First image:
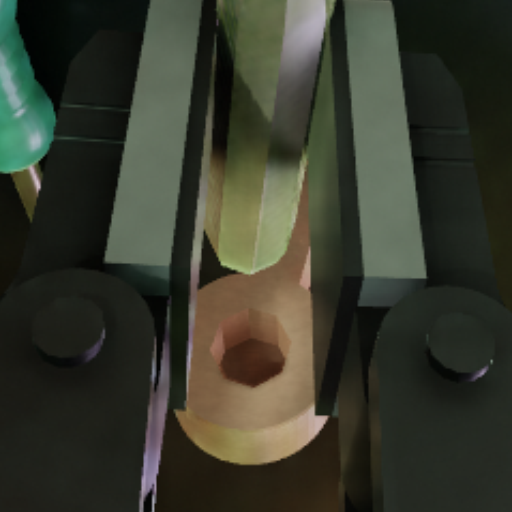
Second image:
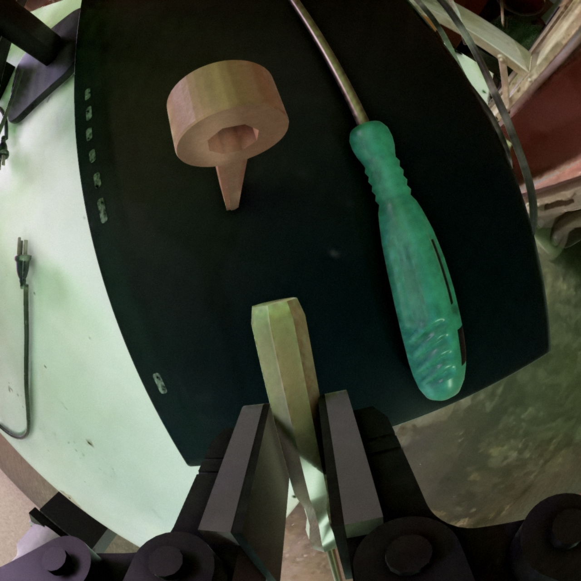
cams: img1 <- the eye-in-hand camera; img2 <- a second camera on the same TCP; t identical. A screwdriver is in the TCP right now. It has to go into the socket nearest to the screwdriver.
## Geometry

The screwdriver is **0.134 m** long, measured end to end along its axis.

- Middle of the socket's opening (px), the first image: (250, 346)
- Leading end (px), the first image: (247, 238)
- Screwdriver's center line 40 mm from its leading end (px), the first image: (268, 41)
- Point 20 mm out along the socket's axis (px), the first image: (245, 286)
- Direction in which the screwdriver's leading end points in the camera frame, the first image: [-0.12, 0.60, 0.79]
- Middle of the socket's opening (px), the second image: (233, 140)
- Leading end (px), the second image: (273, 302)
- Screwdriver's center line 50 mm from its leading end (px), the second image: (315, 487)
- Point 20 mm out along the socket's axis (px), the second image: (255, 214)
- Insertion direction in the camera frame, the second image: [-0.29, -0.95, -0.06]
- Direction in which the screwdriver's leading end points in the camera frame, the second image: [-0.20, -0.98, -0.04]
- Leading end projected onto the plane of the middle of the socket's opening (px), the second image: (224, 135)
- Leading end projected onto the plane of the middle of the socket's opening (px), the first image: (257, 368)
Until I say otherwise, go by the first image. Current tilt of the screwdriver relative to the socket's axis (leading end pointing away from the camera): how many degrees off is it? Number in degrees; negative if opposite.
2
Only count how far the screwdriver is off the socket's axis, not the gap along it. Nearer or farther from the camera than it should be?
nearer
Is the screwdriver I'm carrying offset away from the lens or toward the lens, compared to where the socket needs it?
It's offset toward the lens.
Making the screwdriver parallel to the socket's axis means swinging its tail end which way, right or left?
Left
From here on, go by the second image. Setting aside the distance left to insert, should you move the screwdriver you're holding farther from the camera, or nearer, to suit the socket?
Farther
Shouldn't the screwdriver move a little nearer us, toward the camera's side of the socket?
No
